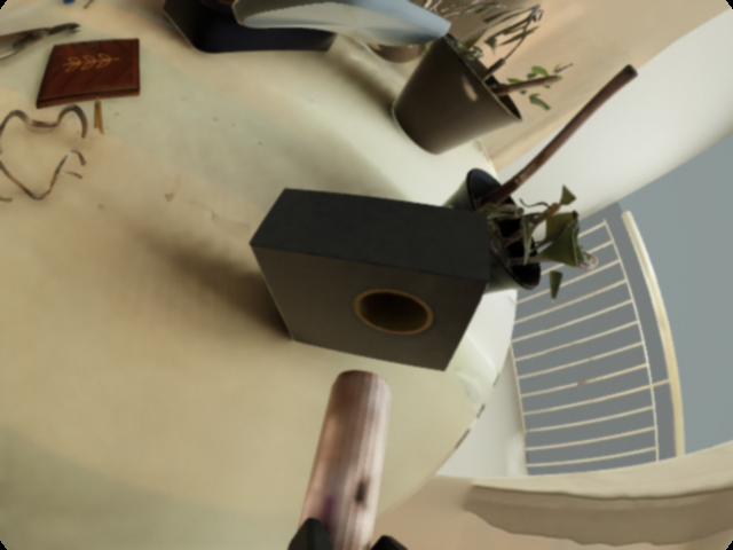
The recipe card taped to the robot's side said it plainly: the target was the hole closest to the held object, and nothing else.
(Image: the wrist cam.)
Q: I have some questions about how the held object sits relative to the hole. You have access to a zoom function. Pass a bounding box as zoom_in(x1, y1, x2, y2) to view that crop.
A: zoom_in(180, 170, 560, 550)
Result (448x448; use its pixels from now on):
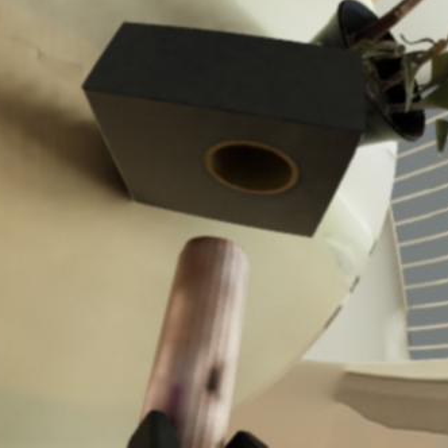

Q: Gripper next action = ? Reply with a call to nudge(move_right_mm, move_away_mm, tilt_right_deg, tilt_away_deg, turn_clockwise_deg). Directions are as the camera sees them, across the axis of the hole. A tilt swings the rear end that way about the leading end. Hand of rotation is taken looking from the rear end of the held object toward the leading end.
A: nudge(4.9, -18.6, -4, 8, 0)

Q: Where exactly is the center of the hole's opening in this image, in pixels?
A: (250, 169)

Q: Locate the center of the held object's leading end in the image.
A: (215, 250)

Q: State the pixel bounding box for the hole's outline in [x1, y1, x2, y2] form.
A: [210, 144, 292, 191]

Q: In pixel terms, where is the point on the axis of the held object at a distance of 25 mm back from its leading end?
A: (203, 321)

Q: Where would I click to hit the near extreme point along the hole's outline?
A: (257, 146)

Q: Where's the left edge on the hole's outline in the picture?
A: (209, 160)

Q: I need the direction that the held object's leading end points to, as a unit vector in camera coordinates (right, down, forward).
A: [0.15, -0.69, 0.71]

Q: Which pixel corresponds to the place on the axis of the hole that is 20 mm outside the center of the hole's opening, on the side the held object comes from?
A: (237, 227)

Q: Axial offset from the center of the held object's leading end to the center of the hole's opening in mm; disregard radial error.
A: 23 mm

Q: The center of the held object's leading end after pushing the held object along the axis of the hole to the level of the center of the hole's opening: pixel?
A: (230, 192)
